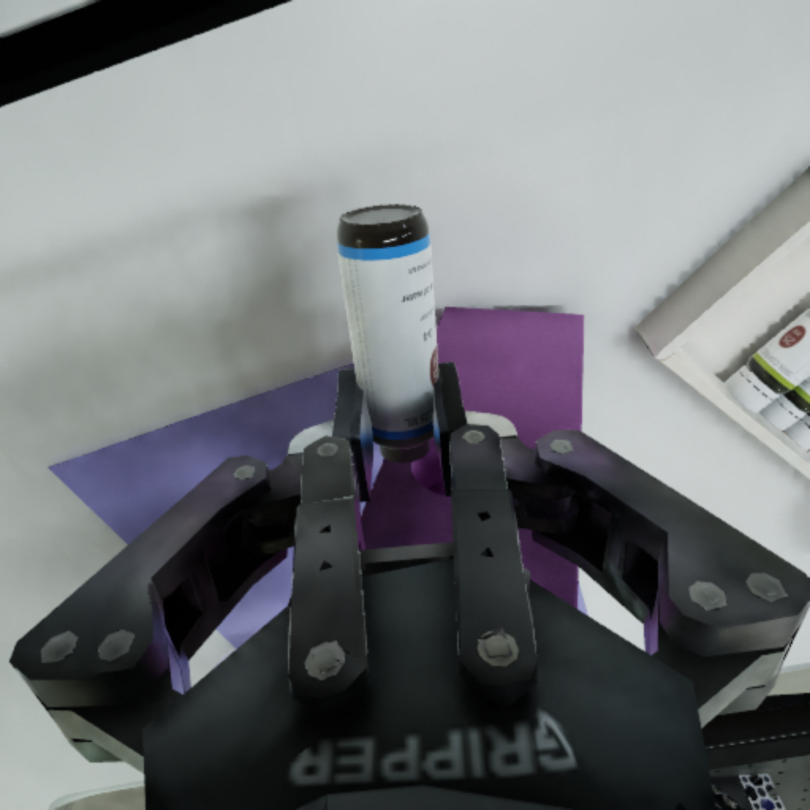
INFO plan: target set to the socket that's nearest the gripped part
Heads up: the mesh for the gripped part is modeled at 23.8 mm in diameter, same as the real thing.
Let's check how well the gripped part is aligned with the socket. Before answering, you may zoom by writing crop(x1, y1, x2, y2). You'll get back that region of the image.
crop(70, 120, 540, 590)
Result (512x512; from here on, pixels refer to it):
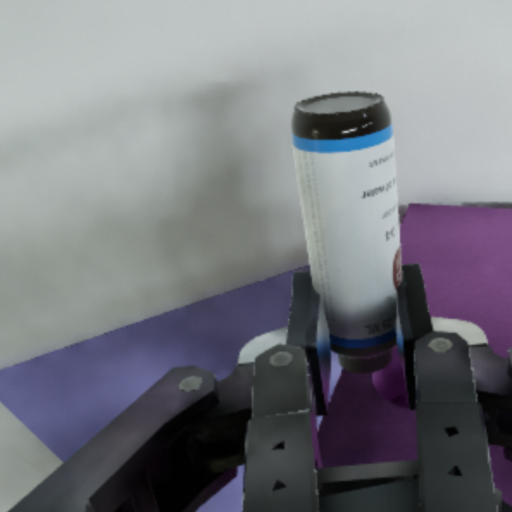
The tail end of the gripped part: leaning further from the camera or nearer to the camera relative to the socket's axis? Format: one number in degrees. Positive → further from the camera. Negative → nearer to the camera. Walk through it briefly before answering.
If it were straight, the gripped part would be seen about 48° from end-on
It's seen about 55° from end-on
Its tail end leans 55 - 48 = 7° further from the camera, so its leading end points nearer to the camera
So: 7
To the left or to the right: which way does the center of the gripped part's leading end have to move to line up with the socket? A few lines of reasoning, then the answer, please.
Leading end at (365, 356), socket at (420, 374)
Gap along the axis ≈ 9.0 mm
Pushed straight in, it lands at (367, 379)
Its miss has a component of 53.0 px to the left
Scale that way ≈ 3.38 px/mm
Offset = 53.0 / 3.38 = 15.7 mm
So: Right
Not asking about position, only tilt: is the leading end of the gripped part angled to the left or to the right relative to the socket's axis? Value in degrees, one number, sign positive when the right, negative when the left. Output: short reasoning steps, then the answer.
Leading end at (365, 356)
50 mm back along its center line: (348, 190)
If it were straight, that would be at (350, 200)
The difference has a component of 2.7 px to the left
At about 4.13 px/mm, that's 2.7 / 4.13 = 0.7 mm
Its tail end leans asin(0.7 / 50) = 1° that way, so its leading end points to the right
So: 1
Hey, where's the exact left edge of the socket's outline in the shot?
(372, 376)
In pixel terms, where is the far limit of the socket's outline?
(417, 342)
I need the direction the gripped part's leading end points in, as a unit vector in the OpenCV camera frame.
[0.08, 0.85, 0.52]
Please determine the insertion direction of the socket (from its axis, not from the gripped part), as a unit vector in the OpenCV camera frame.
[0.07, 0.79, 0.61]
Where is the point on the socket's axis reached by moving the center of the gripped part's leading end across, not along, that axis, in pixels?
(419, 351)
